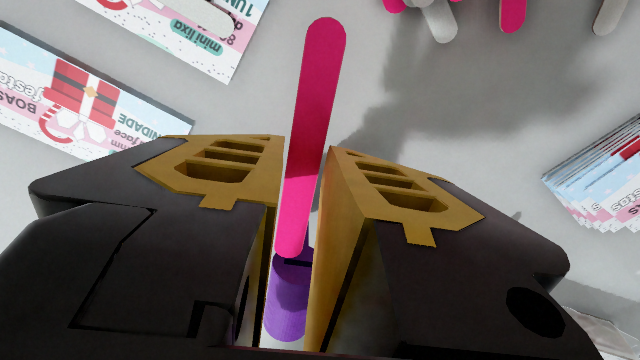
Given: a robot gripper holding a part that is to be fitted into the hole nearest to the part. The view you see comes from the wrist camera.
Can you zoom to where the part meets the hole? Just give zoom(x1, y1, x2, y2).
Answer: zoom(230, 170, 350, 290)
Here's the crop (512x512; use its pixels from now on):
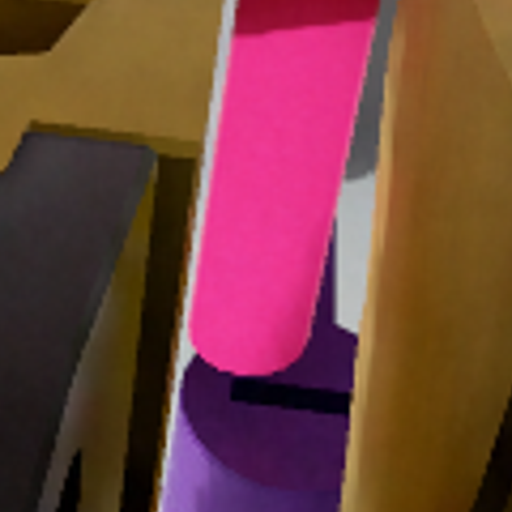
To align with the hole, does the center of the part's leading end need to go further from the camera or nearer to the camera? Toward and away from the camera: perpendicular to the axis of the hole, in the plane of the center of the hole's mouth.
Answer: Further
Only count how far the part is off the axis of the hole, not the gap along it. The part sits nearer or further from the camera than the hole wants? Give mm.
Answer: Nearer, 4.4 mm.
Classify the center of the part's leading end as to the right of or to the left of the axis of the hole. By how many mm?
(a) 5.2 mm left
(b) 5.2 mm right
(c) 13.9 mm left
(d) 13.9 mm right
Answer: a
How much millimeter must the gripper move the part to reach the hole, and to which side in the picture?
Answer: 5.2 mm to the right
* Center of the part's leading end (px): x=241, y=370
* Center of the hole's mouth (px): x=296, y=397
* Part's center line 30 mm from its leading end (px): x=292, y=86
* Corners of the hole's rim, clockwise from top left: x=232, y=377, x=360, y=394, x=360, y=417, x=230, y=401
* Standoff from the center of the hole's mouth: 6.9 mm
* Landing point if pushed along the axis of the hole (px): x=230, y=423
